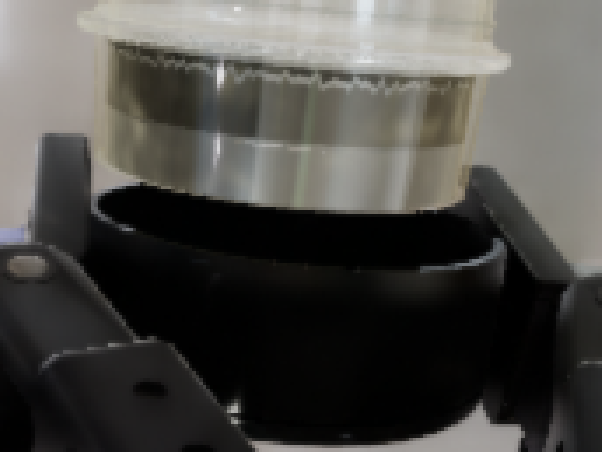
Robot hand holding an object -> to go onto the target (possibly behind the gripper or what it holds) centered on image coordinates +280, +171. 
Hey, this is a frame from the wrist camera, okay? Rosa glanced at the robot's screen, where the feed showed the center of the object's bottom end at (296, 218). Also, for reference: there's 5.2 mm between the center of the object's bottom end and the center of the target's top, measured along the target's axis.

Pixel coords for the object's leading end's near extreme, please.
(292, 267)

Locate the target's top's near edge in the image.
(273, 208)

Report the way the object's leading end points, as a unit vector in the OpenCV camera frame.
[0.07, -0.99, -0.12]

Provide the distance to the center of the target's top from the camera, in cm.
15.1 cm

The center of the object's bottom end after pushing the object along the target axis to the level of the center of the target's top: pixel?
(301, 177)

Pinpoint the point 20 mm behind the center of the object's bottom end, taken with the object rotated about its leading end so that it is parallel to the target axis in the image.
(277, 365)

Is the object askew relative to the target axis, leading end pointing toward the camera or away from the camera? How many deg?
away, 0.9°

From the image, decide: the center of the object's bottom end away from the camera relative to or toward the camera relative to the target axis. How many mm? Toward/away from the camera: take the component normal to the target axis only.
Hard to tell from this view: somewhere between 9.0 mm toward and 3.0 mm away. A closer look or another angle would help.

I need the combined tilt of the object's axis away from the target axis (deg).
1.0°
